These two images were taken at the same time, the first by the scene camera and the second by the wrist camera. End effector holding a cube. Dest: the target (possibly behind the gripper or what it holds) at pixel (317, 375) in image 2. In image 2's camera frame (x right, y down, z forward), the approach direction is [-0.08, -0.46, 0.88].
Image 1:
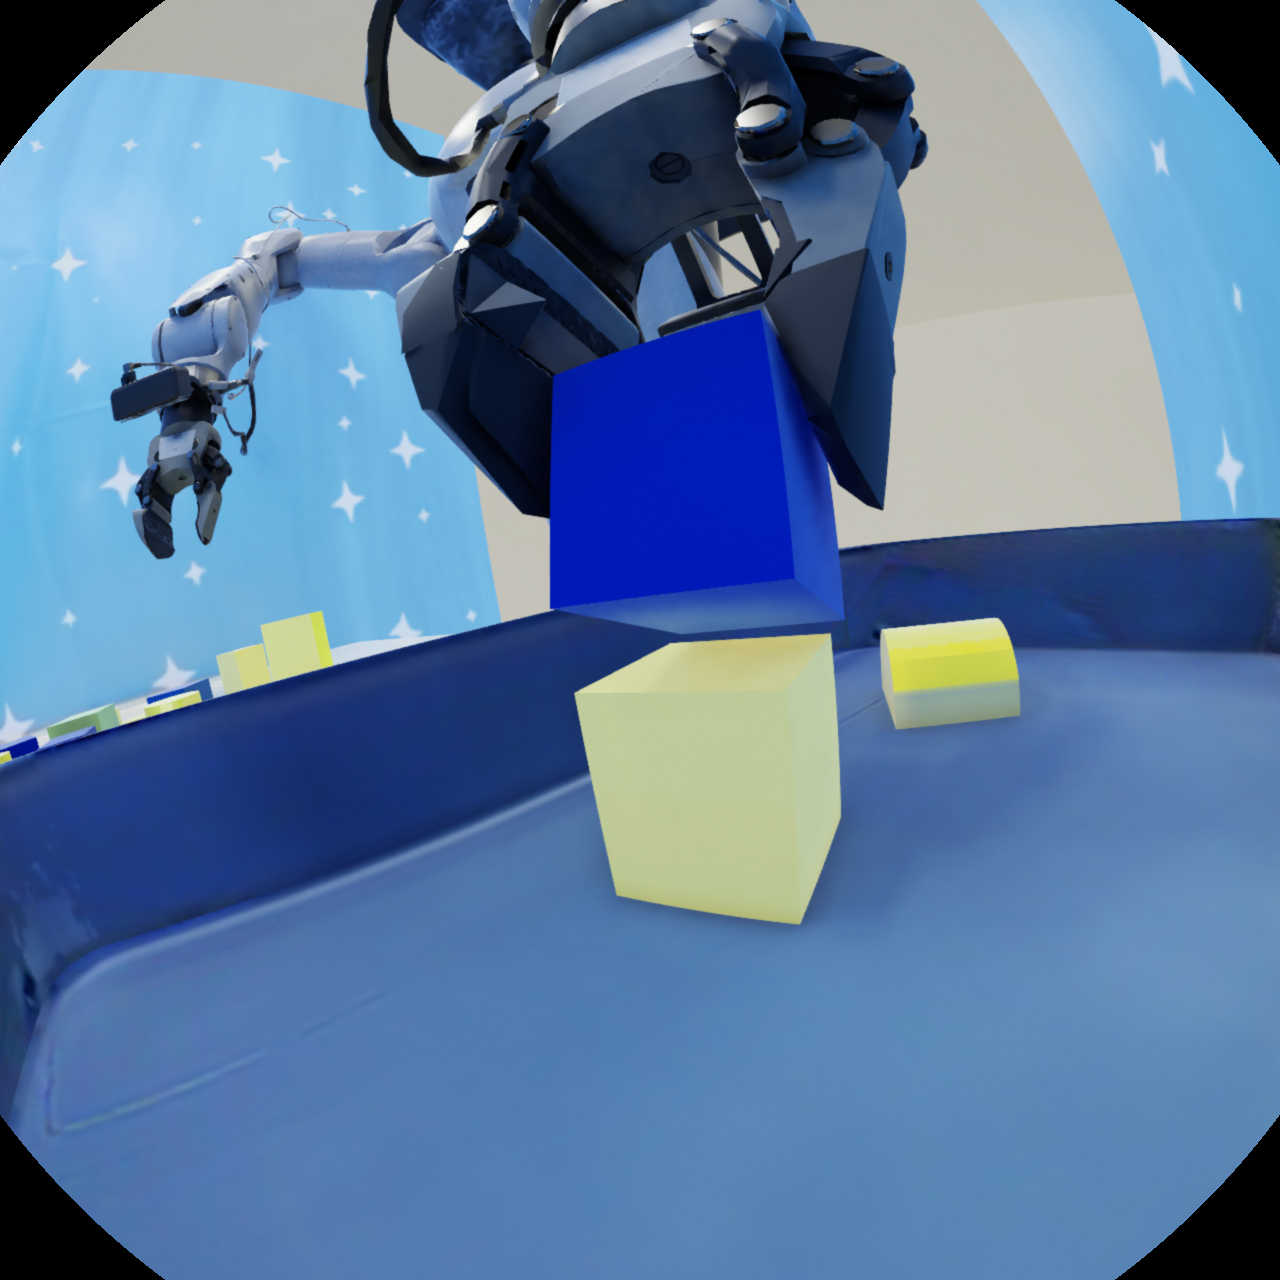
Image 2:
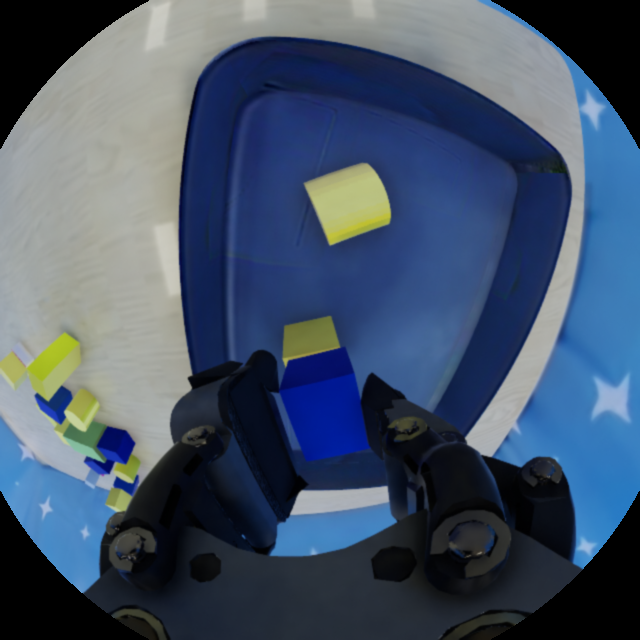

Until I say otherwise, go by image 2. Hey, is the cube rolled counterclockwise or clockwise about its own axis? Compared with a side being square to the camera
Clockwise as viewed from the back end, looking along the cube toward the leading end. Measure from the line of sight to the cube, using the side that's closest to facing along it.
Counterclockwise
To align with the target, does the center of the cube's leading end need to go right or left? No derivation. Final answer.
Left
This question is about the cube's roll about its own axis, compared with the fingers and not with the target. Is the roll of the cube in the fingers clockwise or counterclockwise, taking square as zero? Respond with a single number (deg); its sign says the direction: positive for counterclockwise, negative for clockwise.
1
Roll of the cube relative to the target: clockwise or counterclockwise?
Counterclockwise
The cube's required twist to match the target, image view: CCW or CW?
CW
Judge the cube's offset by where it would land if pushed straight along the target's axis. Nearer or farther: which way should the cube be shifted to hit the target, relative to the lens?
Nearer
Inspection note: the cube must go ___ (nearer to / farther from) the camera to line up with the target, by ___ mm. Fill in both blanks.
Nearer to, 2.4 mm
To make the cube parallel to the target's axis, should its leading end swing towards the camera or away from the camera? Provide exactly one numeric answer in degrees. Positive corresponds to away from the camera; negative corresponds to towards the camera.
-16
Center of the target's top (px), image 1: (714, 660)
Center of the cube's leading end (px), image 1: (721, 614)
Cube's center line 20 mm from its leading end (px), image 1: (712, 468)
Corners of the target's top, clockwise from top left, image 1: (571, 693), (670, 643), (832, 632), (786, 688)
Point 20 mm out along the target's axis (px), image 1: (691, 514)
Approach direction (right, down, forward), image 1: [0.16, 0.97, 0.16]
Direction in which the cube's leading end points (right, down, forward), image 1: [0.03, 0.99, -0.10]
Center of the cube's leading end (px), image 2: (325, 386)
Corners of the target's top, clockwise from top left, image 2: (282, 358), (340, 346), (348, 389), (297, 399)
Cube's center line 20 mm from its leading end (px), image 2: (327, 408)
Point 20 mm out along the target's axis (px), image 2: (320, 404)
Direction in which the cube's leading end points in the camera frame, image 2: [-0.01, -0.20, 0.98]
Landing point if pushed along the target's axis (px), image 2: (324, 378)
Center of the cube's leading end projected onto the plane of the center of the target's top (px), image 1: (728, 664)
